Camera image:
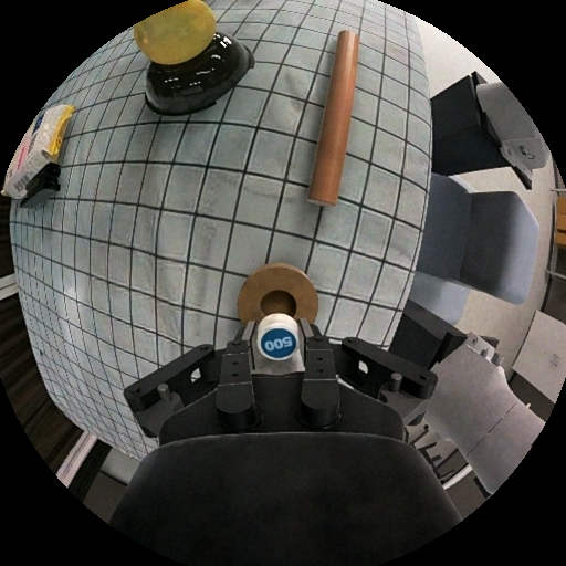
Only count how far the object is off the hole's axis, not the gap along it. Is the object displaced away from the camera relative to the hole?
Yes
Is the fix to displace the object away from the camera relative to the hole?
No
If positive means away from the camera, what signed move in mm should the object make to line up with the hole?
-8.4 mm
